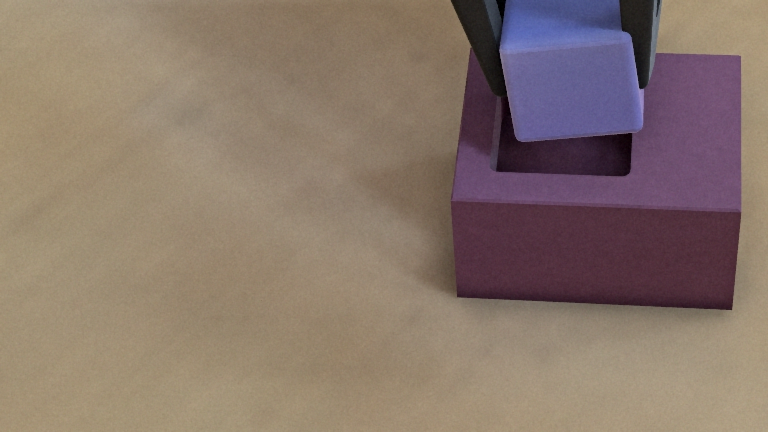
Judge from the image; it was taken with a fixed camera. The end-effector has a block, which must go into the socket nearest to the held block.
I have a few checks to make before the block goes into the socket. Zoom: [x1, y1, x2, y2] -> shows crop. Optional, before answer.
[390, 0, 740, 350]
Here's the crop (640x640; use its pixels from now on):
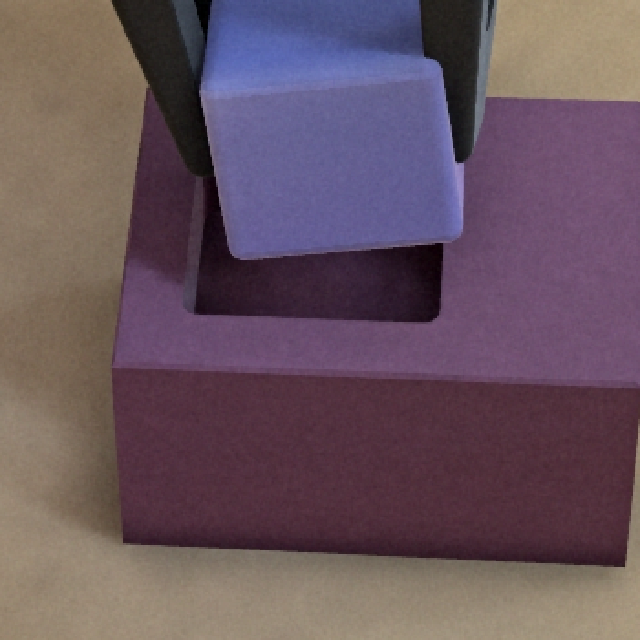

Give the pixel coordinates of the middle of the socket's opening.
(317, 221)

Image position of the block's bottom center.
(351, 185)

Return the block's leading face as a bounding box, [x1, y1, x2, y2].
[230, 107, 467, 266]

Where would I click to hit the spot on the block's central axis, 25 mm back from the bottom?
(324, 15)

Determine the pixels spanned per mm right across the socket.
7.9

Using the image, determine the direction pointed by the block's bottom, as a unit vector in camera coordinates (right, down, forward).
[0.19, 0.78, 0.59]

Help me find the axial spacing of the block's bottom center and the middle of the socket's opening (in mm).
8.1 mm

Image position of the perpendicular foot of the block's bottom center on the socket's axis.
(317, 175)

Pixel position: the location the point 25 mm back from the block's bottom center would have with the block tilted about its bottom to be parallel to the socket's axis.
(351, 36)

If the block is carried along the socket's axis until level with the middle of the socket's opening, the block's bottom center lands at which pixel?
(350, 231)

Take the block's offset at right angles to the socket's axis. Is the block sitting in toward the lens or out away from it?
in

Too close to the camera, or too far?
Too close.

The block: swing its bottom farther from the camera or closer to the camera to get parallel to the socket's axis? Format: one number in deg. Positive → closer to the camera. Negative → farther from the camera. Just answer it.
-10

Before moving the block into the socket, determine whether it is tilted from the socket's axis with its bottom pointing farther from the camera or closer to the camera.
Closer

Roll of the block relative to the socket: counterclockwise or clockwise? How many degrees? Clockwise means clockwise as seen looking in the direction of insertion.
Counterclockwise, 1°

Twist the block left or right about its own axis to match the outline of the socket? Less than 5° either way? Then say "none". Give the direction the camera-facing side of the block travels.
none

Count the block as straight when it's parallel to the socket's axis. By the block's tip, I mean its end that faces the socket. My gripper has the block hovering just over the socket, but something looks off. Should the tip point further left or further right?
Further left.

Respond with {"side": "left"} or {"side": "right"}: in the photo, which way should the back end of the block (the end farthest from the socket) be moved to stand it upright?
{"side": "right"}

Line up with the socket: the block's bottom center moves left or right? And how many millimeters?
Left, 4.2 mm

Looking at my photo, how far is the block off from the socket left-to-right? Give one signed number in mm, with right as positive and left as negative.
+4.2 mm

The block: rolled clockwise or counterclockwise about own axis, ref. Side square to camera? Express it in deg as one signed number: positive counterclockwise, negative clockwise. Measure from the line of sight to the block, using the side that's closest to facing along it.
-7
